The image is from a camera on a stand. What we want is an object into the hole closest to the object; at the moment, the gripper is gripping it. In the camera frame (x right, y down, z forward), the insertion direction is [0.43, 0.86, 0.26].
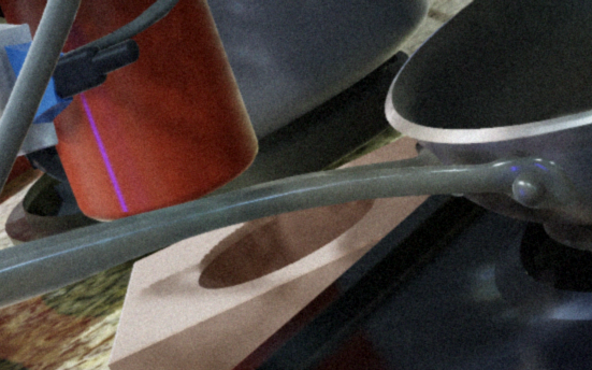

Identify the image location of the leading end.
(172, 184)
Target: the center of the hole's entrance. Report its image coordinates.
(286, 238)
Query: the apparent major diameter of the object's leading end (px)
180 px
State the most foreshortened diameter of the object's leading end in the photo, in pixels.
49 px
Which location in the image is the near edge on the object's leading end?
(182, 207)
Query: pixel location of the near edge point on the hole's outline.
(298, 260)
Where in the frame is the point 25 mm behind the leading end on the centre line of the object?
(149, 124)
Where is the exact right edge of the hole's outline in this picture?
(374, 194)
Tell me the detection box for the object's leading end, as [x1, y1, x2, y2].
[87, 146, 257, 224]
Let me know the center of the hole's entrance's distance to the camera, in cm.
99.3 cm
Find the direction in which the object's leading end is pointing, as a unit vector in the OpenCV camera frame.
[0.31, 0.89, 0.32]
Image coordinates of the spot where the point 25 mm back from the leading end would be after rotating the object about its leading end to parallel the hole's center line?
(142, 126)
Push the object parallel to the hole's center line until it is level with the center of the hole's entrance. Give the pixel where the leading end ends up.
(215, 267)
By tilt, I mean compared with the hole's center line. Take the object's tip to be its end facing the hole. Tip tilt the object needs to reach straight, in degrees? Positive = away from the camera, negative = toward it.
-4°
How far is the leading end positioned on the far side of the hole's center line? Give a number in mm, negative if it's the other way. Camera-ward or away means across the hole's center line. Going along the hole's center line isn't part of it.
10.5
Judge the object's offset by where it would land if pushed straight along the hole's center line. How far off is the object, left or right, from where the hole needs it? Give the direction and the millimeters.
29.0 mm left
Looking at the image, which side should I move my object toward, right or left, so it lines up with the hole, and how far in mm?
Right, 29.0 mm
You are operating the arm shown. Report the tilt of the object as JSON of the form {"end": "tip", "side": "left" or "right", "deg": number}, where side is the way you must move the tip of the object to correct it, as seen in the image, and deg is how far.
{"end": "tip", "side": "right", "deg": 7}
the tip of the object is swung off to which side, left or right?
left
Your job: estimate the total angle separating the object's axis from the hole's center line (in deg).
8 deg
